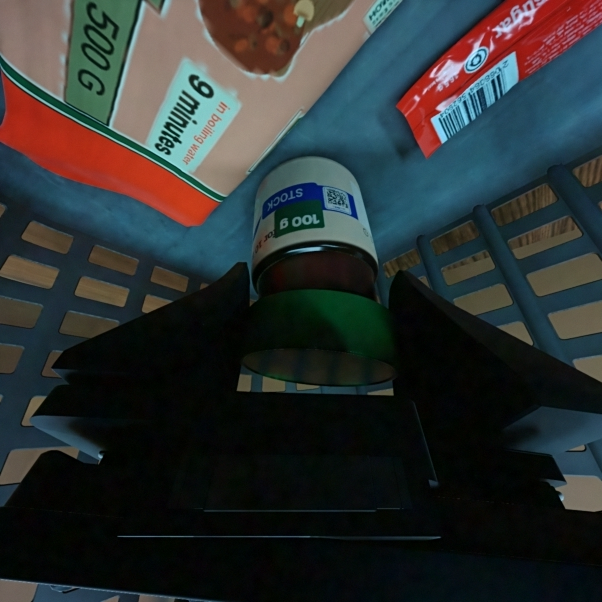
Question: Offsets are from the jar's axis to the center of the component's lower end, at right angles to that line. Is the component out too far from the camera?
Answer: No

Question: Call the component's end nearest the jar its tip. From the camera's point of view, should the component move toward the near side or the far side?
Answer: Toward the far side.

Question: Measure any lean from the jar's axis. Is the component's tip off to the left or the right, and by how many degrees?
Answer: The right, 8.1°

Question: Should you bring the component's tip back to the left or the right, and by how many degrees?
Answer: The left, 8.1°

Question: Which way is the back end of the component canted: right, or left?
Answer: It's canted left.
